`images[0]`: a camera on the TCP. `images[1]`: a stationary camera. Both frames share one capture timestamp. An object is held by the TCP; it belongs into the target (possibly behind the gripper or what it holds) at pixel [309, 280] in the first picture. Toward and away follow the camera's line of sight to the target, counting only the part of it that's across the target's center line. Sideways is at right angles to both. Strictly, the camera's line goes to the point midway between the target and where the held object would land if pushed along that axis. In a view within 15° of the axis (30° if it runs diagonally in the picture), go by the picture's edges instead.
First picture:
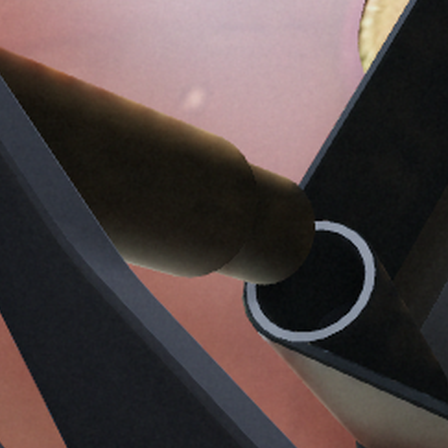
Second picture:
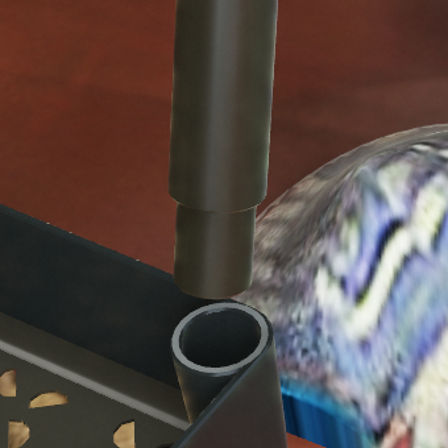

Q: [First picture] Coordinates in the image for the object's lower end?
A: (267, 229)
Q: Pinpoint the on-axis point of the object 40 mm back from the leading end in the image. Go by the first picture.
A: (80, 166)
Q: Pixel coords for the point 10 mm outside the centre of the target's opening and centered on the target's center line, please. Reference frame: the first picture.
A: (281, 241)
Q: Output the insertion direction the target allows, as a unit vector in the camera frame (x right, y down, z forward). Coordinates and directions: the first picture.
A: [0.47, 0.62, 0.63]
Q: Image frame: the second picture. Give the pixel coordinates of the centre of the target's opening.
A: (220, 337)
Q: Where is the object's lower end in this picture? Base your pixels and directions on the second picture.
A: (212, 282)
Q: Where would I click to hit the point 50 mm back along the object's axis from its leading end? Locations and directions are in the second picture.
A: (226, 12)
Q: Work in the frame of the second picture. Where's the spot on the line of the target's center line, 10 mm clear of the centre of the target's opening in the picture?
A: (212, 297)
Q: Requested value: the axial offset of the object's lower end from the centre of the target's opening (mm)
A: 13.4 mm
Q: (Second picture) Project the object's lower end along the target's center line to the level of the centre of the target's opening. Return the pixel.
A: (223, 336)
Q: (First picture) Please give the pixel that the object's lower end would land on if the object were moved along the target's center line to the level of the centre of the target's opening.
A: (305, 282)
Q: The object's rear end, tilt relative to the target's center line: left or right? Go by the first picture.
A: left
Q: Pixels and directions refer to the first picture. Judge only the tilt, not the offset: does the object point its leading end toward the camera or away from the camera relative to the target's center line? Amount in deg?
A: away, 12°
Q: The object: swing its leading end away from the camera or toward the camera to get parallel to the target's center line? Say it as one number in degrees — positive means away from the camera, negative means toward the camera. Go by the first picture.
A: -12
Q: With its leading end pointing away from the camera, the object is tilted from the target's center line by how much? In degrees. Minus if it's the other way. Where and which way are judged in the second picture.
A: -17
